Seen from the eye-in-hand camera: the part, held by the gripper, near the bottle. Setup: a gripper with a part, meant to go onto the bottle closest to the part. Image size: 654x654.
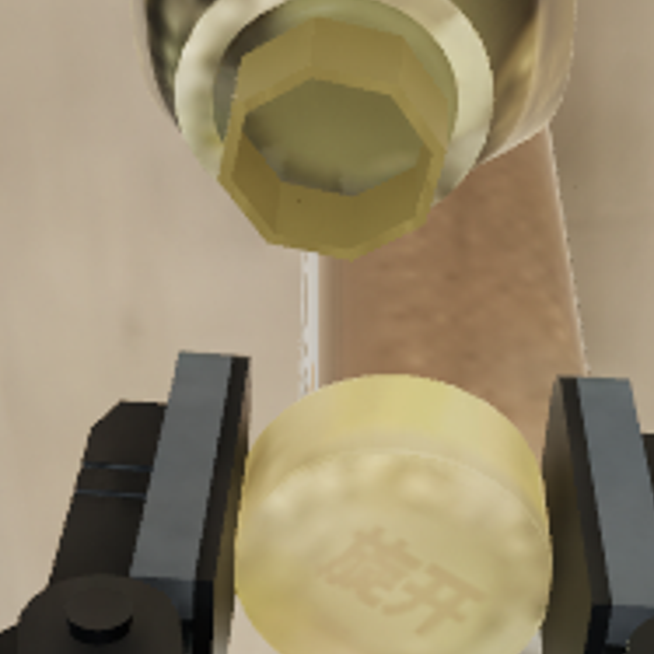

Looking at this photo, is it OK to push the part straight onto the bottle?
Not yet. Tilt the part's rear end 6.3 degrees away from the camera, pivoting on its leading end. Shift the part 8.5 mm left and 13.8 mm toward the camera. Then slide it straight on.
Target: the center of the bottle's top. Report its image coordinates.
[331, 167]
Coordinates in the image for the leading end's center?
[390, 495]
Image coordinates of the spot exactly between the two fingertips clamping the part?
[395, 484]
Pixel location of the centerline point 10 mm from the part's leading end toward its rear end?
[387, 558]
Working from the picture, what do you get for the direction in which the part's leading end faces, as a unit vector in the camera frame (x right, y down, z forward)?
[0.04, -0.56, 0.83]
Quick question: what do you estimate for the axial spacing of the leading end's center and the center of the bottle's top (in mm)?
36.0
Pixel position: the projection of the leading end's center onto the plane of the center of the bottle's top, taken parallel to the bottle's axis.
[401, 276]
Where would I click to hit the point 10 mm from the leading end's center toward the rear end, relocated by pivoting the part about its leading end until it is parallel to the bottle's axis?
[387, 567]
